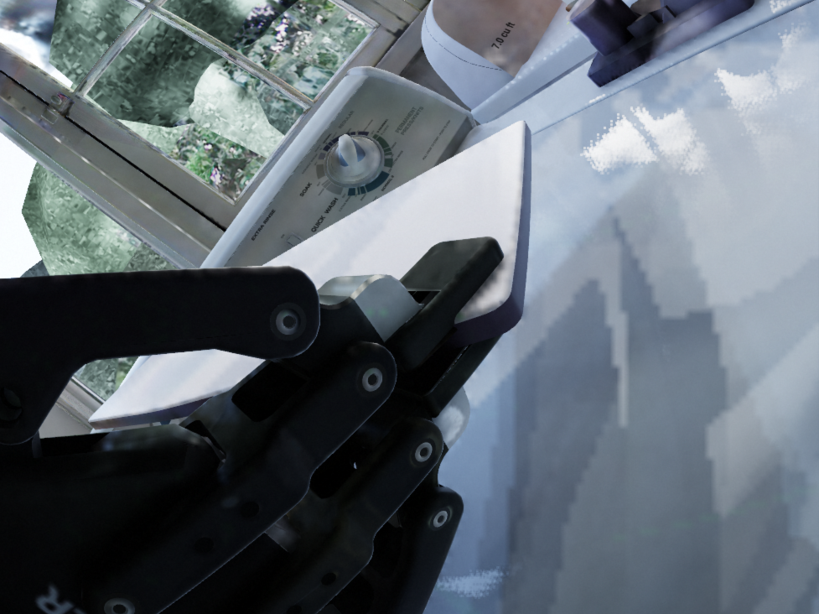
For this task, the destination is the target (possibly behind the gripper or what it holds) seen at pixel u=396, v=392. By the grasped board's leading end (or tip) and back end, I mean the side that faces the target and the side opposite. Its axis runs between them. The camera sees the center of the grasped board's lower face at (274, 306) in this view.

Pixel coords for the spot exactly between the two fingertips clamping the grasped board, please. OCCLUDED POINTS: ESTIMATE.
(480, 268)

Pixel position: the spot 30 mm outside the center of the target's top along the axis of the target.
(353, 361)

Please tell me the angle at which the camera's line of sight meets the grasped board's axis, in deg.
78

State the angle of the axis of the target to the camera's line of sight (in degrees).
68

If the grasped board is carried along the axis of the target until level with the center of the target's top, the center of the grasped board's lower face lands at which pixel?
(395, 393)

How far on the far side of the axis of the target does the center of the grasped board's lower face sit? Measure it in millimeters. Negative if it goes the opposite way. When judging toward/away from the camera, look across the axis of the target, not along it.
0

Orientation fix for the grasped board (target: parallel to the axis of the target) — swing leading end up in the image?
Yes

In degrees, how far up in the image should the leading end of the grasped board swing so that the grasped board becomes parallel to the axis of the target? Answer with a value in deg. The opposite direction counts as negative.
15

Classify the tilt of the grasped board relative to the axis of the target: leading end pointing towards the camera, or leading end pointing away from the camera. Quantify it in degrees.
10° away

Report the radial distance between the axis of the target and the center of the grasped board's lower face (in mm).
1
